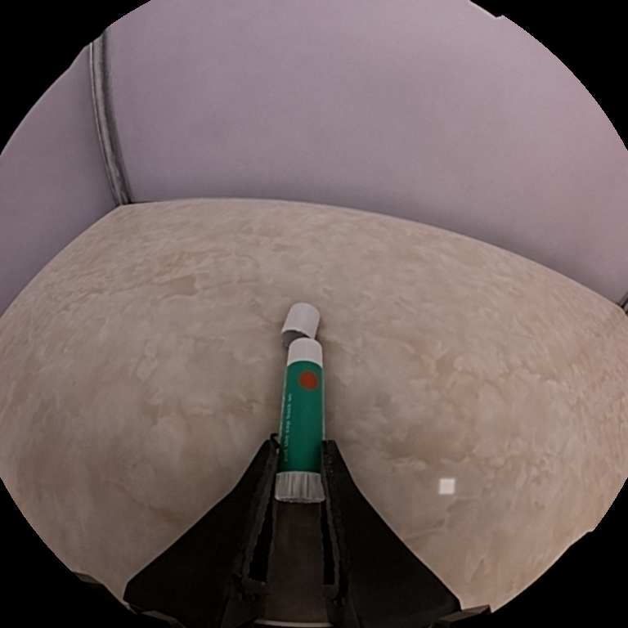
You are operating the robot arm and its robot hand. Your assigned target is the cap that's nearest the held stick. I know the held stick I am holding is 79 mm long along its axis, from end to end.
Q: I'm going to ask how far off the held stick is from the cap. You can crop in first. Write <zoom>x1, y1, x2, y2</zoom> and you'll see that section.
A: <zoom>230, 300, 390, 460</zoom>
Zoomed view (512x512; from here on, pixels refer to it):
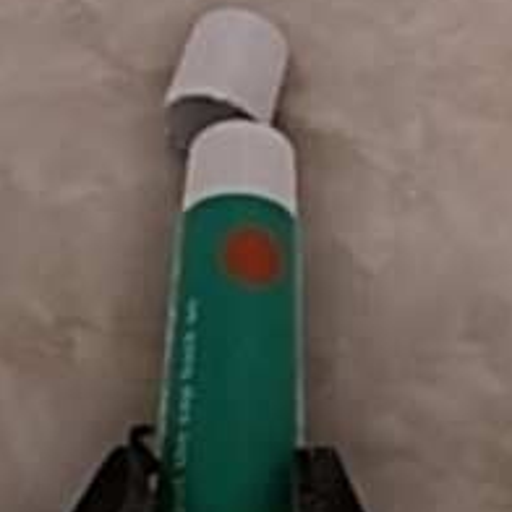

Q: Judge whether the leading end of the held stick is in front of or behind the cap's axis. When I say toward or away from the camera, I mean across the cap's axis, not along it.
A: in front

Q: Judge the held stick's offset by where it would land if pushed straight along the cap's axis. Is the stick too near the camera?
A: Yes

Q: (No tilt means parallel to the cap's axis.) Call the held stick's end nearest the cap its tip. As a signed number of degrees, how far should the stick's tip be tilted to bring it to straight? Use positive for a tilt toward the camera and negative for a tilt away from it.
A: +9.4°

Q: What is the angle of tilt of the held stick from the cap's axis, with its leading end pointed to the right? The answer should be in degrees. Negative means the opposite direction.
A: -10.2

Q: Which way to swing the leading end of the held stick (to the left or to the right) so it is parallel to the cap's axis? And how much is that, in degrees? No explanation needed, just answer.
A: 10.2° right
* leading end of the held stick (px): (241, 155)
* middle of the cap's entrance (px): (211, 128)
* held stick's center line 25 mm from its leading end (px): (236, 277)
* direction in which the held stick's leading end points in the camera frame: [0.01, -0.64, 0.77]
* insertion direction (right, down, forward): [0.22, -0.71, 0.67]
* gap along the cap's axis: 5 mm
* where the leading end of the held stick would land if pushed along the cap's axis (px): (249, 130)
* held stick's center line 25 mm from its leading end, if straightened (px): (203, 282)
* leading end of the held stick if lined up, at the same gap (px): (203, 152)
